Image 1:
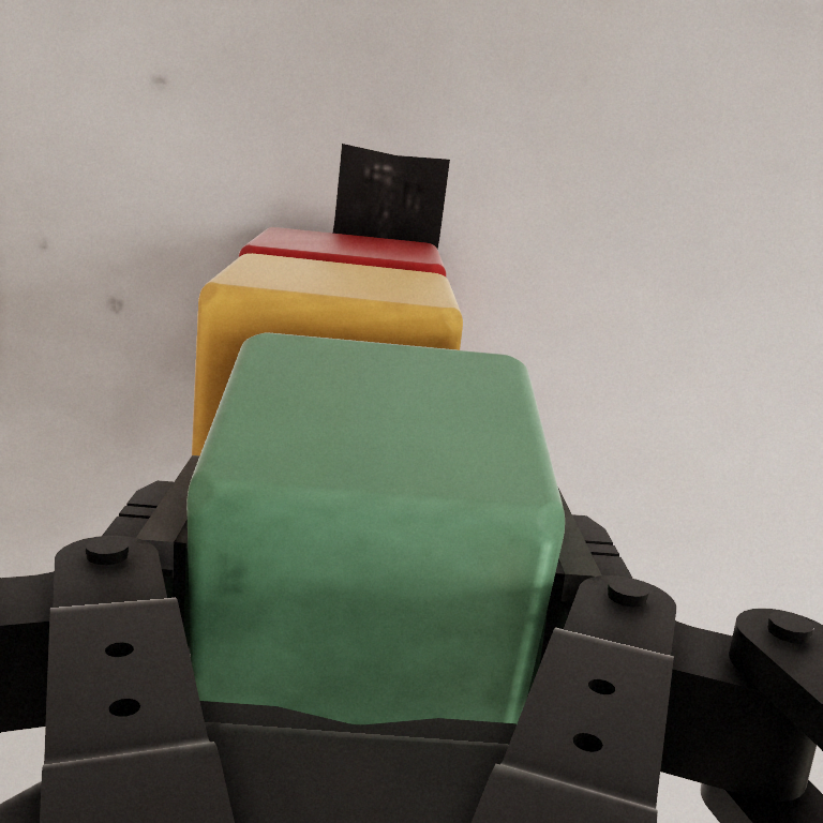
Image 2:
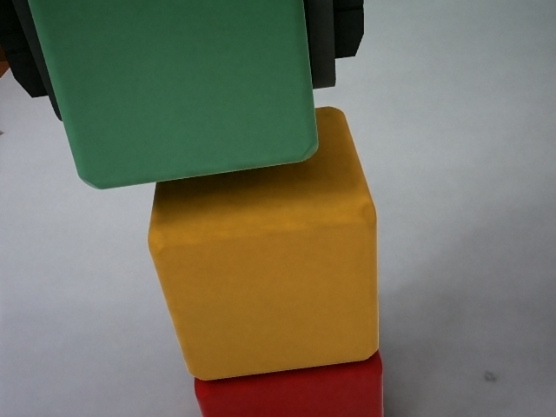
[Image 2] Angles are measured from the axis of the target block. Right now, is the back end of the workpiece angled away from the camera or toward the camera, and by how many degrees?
Away from the camera, 12 degrees
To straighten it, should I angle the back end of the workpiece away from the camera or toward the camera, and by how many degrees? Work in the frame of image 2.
Toward the camera, 12 degrees
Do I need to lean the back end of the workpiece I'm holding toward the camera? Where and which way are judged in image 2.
Yes.
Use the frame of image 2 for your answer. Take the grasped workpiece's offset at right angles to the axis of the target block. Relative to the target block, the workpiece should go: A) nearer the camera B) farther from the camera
A
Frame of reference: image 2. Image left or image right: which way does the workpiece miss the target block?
Image left
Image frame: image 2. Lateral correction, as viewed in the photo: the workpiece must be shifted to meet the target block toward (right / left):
Right
